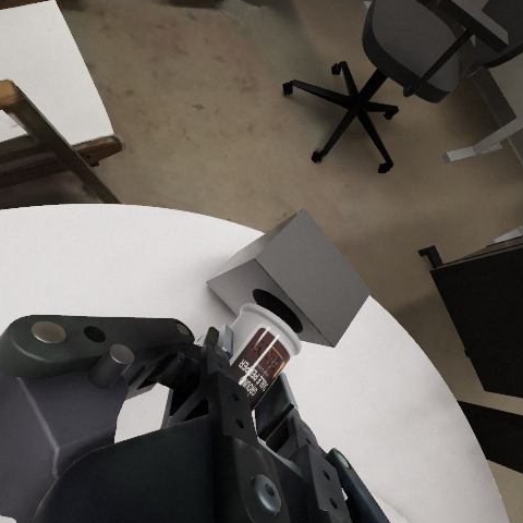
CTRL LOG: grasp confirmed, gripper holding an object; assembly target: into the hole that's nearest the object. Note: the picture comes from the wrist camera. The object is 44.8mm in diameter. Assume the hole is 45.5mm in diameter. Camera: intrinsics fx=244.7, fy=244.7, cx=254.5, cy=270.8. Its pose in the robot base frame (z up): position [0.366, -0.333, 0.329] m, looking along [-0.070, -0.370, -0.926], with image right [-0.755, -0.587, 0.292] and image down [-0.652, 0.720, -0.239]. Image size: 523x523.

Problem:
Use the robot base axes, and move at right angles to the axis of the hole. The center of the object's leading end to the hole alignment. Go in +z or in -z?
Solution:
-z
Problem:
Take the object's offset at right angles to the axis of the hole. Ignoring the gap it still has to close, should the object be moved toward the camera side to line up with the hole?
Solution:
No
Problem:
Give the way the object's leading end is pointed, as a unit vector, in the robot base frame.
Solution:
[-0.06, -1.00, -0.07]
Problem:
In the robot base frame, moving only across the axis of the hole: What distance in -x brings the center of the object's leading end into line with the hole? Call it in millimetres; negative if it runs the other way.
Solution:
0
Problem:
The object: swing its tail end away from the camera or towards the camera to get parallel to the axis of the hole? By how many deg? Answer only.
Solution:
4° away
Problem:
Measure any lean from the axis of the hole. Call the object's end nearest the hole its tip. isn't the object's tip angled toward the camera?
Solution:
no
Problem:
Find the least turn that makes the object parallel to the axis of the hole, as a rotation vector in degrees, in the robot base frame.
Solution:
[-4, 0, -1]
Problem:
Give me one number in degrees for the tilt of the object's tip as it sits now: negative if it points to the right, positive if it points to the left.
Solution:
+2°
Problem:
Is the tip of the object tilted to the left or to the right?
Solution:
The tip is tilted to the left.
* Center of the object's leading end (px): (271, 327)
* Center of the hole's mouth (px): (276, 311)
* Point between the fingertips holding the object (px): (245, 359)
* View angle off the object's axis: 71°
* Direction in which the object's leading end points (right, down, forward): [0.61, -0.66, 0.44]
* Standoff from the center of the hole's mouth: 16 mm
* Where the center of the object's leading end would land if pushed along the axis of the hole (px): (286, 308)
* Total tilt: 4°
